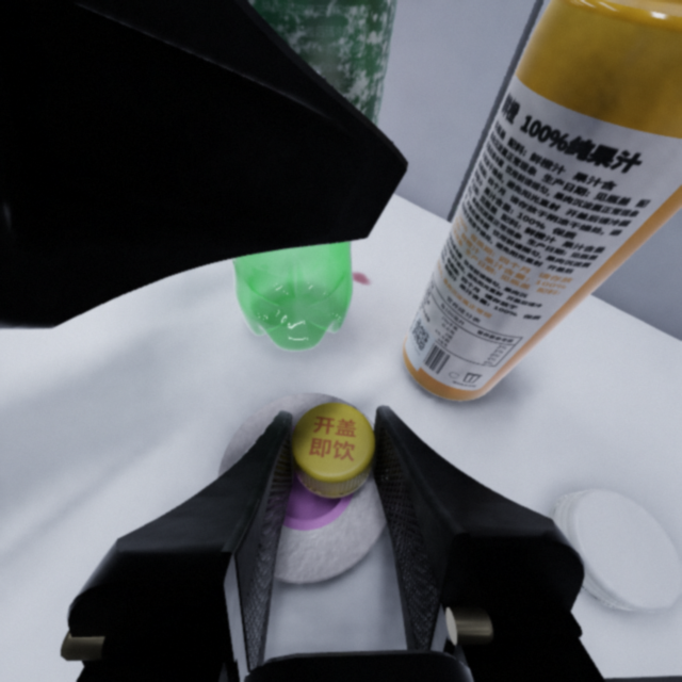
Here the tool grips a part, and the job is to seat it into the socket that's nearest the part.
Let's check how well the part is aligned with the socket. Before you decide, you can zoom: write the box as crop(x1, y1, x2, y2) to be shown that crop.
crop(200, 330, 440, 570)
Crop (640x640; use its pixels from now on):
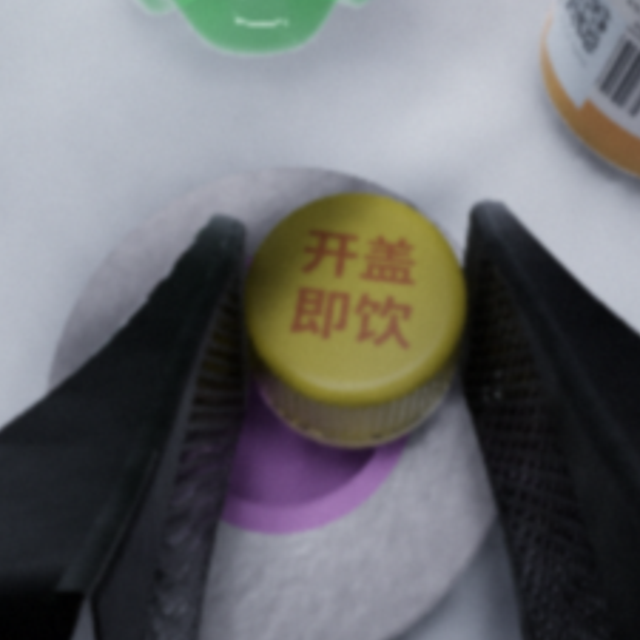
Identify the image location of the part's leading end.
x=353, y=335
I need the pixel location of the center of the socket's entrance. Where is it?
x=286, y=379
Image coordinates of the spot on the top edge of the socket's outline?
x=292, y=269
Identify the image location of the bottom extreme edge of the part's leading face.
x=352, y=449
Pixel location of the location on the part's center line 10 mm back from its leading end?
x=355, y=307
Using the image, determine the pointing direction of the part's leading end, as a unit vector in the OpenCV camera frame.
[-0.04, 0.67, 0.74]
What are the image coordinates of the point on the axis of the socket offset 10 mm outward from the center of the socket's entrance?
x=285, y=362
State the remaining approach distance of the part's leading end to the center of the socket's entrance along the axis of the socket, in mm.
Hard to tell when looking along the axis: roughly 0 to 10 mm. A look from the side would help.
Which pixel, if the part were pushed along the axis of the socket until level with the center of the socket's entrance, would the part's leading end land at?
x=352, y=344
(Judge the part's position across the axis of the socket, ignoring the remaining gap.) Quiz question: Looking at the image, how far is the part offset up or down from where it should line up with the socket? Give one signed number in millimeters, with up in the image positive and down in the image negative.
+5 mm
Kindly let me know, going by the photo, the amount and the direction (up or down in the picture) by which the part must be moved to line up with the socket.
Down, 5 mm
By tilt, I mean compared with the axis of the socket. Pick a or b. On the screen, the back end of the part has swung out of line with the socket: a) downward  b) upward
b
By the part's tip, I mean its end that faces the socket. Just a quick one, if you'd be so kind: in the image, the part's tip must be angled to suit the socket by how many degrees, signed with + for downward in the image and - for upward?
-7°
